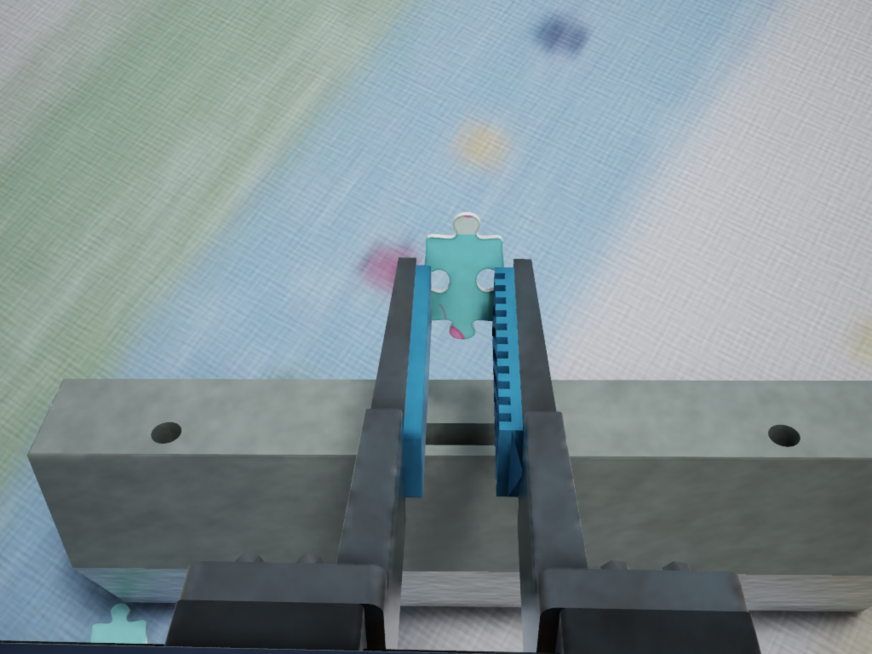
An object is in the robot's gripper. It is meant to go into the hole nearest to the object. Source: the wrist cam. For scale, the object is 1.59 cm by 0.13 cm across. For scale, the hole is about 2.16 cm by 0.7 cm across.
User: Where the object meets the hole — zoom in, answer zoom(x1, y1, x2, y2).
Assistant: zoom(240, 140, 610, 510)
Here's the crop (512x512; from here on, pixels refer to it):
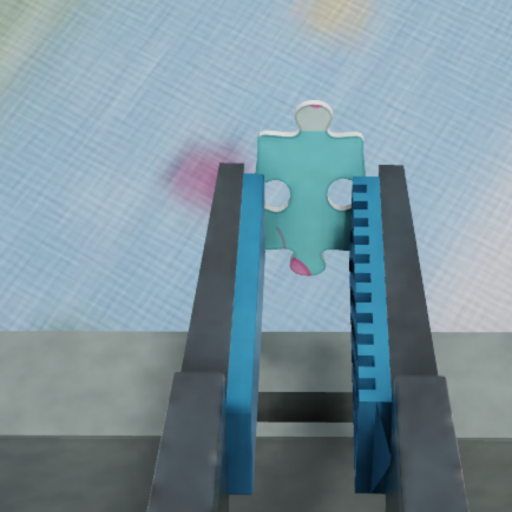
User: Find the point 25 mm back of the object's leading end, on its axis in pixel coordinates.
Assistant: [310, 129]
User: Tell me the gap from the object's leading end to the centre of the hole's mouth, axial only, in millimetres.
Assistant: 28 mm
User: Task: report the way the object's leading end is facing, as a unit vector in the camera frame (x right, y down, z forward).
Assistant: [0.00, 0.83, 0.56]
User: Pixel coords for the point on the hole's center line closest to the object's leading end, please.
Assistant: [320, 276]
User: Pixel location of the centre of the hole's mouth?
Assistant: [320, 407]
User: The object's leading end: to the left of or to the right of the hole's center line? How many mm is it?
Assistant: left, 2 mm
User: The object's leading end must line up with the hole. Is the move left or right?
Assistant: right
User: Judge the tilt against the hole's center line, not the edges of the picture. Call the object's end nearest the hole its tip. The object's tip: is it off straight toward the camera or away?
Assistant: Toward, by 5°.
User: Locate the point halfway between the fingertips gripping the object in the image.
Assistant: [310, 214]
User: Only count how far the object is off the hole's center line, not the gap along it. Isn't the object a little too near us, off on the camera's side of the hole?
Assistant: No
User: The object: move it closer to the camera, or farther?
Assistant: Closer
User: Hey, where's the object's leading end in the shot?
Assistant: [307, 273]
